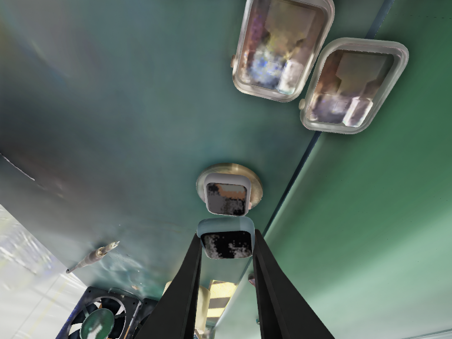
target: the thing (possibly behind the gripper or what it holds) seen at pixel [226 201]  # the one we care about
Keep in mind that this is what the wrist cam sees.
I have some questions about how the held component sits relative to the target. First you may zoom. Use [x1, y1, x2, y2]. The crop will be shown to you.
[160, 160, 290, 290]
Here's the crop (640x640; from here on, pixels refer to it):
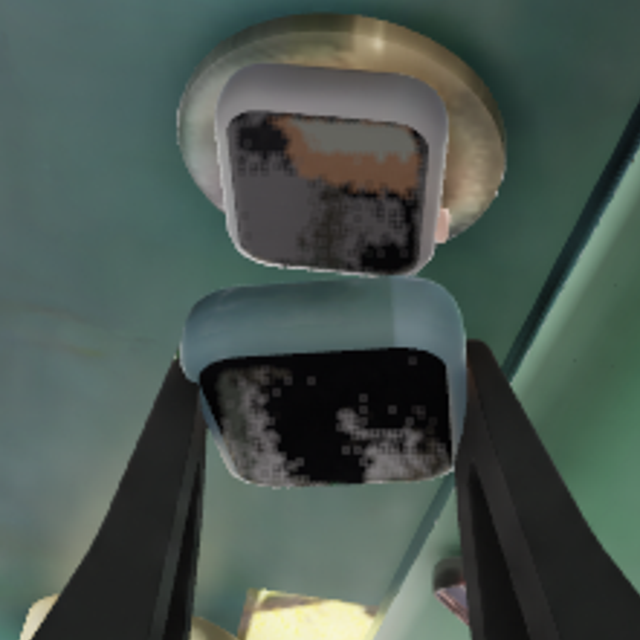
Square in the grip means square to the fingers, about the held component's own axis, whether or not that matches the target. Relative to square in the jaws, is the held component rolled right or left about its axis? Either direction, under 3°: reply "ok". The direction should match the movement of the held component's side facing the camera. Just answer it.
left
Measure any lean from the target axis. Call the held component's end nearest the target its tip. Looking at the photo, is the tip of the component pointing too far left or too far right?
It's pointing too far left.
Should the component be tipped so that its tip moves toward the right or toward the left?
Its tip should move toward the right.
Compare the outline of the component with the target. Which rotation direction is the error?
Counterclockwise
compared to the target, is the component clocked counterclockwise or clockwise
counterclockwise
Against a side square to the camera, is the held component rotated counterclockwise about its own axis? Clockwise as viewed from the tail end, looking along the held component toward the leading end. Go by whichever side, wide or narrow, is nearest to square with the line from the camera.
yes
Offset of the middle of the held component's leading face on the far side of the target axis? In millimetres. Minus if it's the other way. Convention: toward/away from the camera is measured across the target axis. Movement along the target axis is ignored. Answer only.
3
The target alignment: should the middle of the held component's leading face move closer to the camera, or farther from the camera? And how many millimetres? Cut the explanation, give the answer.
3 mm closer
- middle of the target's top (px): [326, 202]
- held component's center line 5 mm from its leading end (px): [333, 397]
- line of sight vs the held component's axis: 61°
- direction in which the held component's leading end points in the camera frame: [0.00, -0.66, 0.75]
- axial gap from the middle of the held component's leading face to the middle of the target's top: 26 mm
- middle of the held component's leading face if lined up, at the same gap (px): [302, 346]
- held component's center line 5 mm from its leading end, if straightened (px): [328, 396]
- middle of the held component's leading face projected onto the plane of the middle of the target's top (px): [353, 219]
